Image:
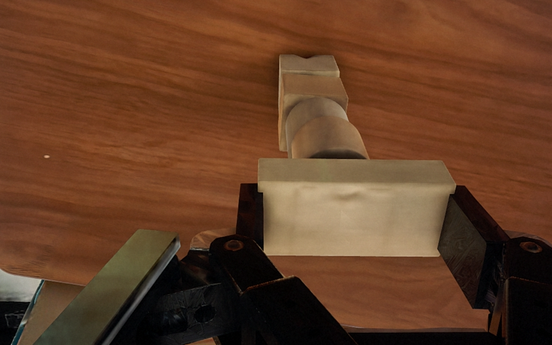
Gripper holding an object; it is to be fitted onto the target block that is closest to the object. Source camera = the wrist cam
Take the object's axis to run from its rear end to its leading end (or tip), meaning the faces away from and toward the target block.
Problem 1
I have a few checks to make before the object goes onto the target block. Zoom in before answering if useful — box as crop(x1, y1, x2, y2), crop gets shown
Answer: crop(180, 45, 480, 345)
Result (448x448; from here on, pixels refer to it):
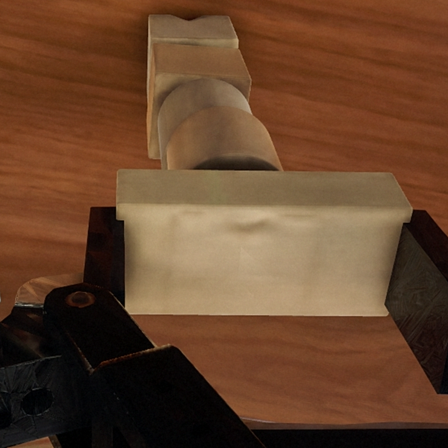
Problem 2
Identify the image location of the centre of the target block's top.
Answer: [232, 208]
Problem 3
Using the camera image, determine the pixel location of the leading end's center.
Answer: [249, 224]
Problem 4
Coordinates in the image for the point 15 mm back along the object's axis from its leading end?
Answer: [258, 263]
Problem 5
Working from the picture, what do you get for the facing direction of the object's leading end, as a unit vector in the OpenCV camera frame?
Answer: [-0.01, -0.51, 0.86]
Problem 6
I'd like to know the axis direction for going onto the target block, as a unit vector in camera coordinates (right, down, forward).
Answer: [-0.02, -0.47, 0.88]
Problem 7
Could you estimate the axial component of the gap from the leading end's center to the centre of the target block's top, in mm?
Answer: 8.3 mm
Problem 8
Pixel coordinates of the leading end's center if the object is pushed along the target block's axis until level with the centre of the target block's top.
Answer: [244, 206]
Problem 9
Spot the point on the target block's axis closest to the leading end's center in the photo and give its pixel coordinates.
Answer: [236, 226]
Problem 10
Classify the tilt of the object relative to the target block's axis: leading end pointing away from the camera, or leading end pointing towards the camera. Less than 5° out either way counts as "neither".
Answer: neither
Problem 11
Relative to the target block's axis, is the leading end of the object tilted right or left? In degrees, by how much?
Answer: Right, 1°
